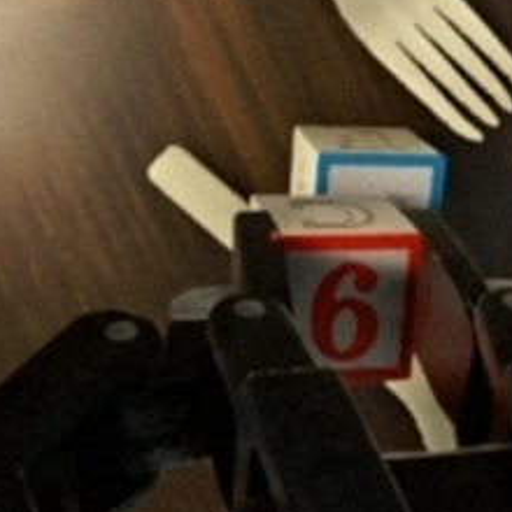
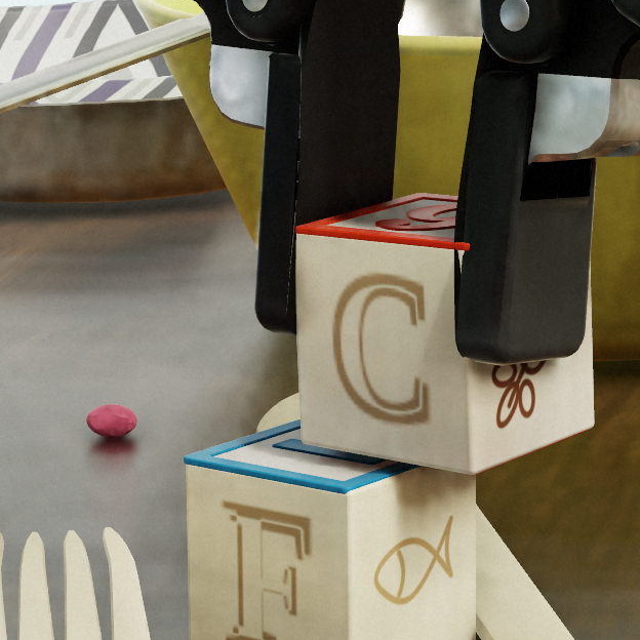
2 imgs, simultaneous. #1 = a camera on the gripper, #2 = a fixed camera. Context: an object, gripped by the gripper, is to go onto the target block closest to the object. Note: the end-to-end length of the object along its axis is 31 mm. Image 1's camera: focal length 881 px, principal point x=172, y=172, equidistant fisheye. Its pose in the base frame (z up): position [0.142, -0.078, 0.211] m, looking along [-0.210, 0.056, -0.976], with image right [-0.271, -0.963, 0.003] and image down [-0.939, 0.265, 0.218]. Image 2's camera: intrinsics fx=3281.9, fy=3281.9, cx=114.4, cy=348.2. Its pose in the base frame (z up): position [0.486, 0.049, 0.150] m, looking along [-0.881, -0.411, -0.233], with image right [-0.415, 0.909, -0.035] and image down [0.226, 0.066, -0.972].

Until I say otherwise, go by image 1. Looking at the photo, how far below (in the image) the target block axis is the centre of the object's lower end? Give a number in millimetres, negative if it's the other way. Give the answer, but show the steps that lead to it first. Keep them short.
Leading end at x=315, y=260, target block at x=376, y=217
Gap along the axis ≈ 1.7 mm
Pushed straight on, it lands at x=313, y=257
Its miss has a component of 39.6 px toward the bottom of the picture
Scale that way ≈ 4.43 px/mm
Offset = 39.6 / 4.43 = 8.9 mm
Answer: 8.9

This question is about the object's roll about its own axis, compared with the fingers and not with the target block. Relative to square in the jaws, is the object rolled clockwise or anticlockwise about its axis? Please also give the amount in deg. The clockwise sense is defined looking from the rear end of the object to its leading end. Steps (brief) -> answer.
Across its leading end, its midline runs from x=249, y=260 to x=379, y=259
Square in the fingers, that would run from x=249, y=260 to x=379, y=259
So it's rolled about 0°
Answer: 0 degrees

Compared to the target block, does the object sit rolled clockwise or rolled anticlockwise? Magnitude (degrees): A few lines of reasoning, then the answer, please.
Across its leading end, its midline runs from x=249, y=260 to x=379, y=259
Matched to the target block, that would run from x=249, y=260 to x=379, y=260
So it's rolled about 1° anticlockwise
Answer: 1 degree anticlockwise

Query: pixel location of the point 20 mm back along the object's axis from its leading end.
x=330, y=293

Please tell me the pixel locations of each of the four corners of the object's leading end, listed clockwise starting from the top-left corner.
x=250, y=193, x=383, y=193, x=374, y=322, x=247, y=324

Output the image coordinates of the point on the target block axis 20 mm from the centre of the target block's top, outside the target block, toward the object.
x=399, y=245

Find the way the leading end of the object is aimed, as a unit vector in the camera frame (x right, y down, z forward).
[0.00, -0.22, 0.98]

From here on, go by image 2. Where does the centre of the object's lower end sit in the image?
x=448, y=436

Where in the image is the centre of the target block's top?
x=328, y=449

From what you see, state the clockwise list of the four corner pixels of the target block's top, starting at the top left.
x=179, y=456, x=307, y=412, x=477, y=442, x=352, y=489

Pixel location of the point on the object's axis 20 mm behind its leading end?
x=447, y=293

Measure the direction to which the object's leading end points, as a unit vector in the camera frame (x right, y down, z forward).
[0.03, 0.97, 0.23]

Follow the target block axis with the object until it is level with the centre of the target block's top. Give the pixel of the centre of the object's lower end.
x=448, y=449

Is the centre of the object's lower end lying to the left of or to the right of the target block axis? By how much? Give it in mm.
16.2 mm right

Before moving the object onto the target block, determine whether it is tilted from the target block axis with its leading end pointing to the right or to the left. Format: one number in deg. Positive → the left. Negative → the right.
0
